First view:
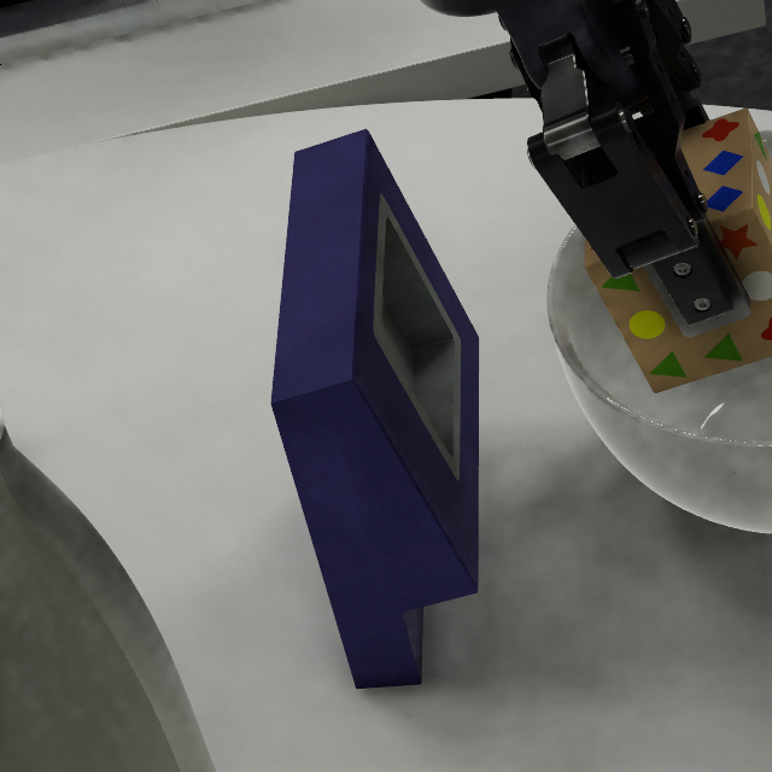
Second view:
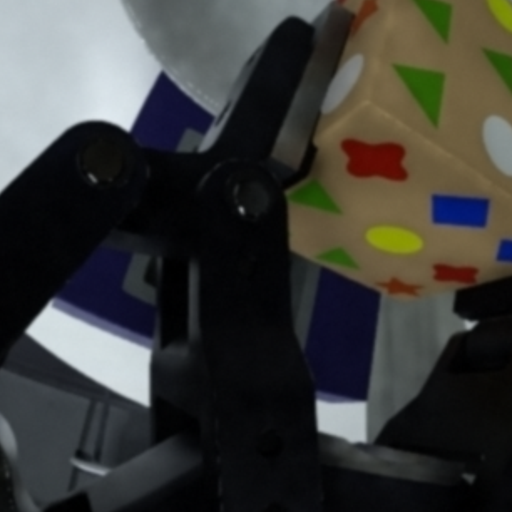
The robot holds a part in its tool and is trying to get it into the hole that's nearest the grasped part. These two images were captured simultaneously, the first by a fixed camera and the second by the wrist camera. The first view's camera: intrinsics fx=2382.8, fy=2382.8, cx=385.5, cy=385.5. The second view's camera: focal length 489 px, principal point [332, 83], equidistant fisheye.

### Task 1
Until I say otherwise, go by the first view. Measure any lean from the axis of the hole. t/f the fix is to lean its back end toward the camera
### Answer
false

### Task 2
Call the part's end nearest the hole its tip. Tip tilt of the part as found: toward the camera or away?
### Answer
As found, the tip is tilted 2.3° away from the camera.

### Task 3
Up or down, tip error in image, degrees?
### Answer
Down 2.3°

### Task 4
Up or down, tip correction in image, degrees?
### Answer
Up 2.3°

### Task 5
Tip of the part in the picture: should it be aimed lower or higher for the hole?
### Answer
higher
